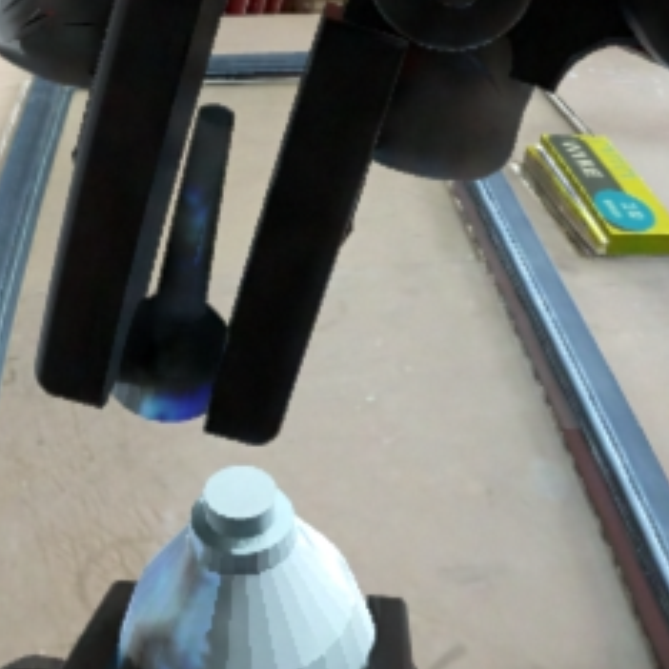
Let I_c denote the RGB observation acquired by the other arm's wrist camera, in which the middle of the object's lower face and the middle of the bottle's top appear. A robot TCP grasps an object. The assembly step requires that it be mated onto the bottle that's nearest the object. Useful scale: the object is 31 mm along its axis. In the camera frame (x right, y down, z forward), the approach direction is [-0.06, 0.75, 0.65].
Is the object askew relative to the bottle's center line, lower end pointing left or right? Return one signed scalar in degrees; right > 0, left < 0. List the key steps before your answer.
Lower end at [168, 371]
30 mm back along its center line: [212, 123]
If it were straight, that would be at [149, 89]
The difference has a component of 63.2 px right
At about 12.37 px/mm, that's 63.2 / 12.37 = 5.1 mm
Its back end leans asin(5.1 / 30) = 10° that way, so its lower end points left
=> -10

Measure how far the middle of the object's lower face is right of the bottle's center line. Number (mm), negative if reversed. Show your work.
Lower end at [168, 371], bottle at [240, 491]
Gap along the axis ≈ 24.9 mm
Pushed straight on, it lands at [184, 537]
Its miss has a component of 59.2 px left
Scale that way ≈ 8.32 px/mm
Offset = 59.2 / 8.32 = 7.1 mm
=> -7.1

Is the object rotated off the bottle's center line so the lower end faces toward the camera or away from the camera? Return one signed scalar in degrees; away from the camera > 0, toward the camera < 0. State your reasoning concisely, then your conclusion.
If it were straight, the object would be seen about 51° from end-on
It's seen about 41° from end-on
Its back end leans 51 - 41 = 10° toward the camera, so its lower end points away from the camera
=> 10

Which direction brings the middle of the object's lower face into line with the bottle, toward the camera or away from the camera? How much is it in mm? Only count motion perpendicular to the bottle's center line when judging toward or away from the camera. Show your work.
Lower end at [168, 371], bottle at [240, 491]
Gap along the axis ≈ 24.9 mm
Pushed straight on, it lands at [184, 537]
Its miss has a component of 42.0 px toward the camera
Scale that way ≈ 6.12 px/mm
Offset = 42.0 / 6.12 = 6.9 mm
=> 6.9 mm away
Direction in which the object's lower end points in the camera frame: [-0.26, 0.62, 0.74]
